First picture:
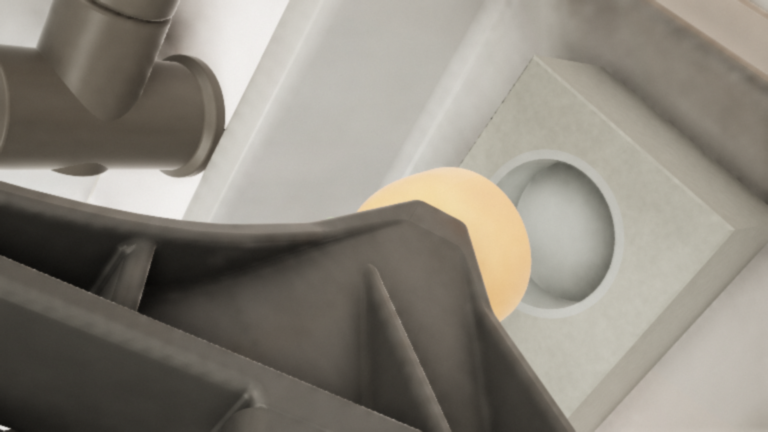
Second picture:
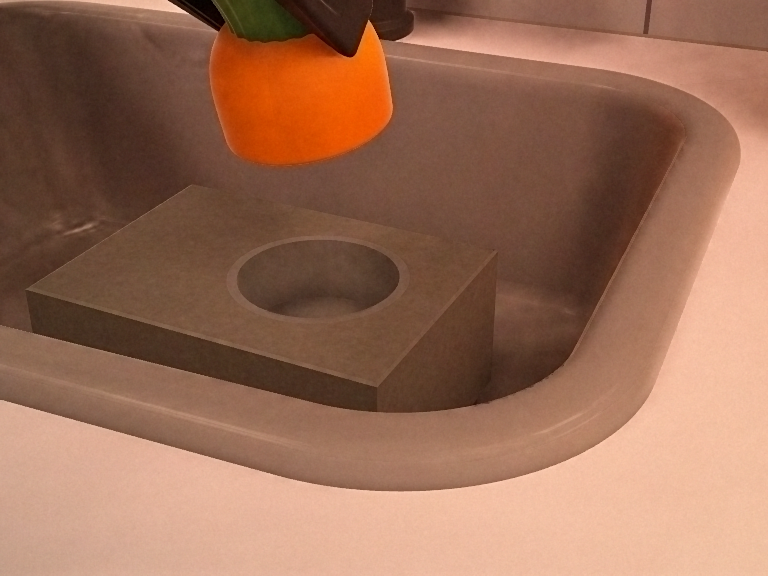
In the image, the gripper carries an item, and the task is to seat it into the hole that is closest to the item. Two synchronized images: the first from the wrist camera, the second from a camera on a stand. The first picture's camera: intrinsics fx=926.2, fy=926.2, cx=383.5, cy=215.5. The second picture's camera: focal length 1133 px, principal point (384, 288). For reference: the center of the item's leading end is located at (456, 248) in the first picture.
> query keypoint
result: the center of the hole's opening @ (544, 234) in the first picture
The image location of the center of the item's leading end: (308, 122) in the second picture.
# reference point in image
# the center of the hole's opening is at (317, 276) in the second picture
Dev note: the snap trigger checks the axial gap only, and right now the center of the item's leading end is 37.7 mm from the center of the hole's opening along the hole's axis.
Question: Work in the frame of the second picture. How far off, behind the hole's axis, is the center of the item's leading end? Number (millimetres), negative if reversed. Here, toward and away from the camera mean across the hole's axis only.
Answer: 0
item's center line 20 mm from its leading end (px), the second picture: (289, 37)

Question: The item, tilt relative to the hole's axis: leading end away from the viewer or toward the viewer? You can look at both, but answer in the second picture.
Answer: away
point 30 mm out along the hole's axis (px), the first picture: (477, 242)
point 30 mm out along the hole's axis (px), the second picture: (314, 156)
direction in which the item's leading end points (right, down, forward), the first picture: [0.56, -0.23, 0.80]
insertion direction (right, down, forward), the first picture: [0.64, -0.04, 0.77]
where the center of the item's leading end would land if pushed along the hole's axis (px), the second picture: (313, 275)
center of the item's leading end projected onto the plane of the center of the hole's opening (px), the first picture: (542, 237)

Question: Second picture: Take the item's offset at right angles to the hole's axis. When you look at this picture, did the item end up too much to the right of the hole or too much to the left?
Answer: left

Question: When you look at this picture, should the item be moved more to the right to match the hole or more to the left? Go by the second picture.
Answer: right

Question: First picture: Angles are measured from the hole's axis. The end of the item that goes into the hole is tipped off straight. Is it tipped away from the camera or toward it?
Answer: away

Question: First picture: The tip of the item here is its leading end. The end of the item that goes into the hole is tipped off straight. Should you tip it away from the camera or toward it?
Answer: toward

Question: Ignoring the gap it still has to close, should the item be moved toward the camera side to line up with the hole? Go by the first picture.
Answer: Yes

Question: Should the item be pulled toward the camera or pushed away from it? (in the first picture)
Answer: pulled
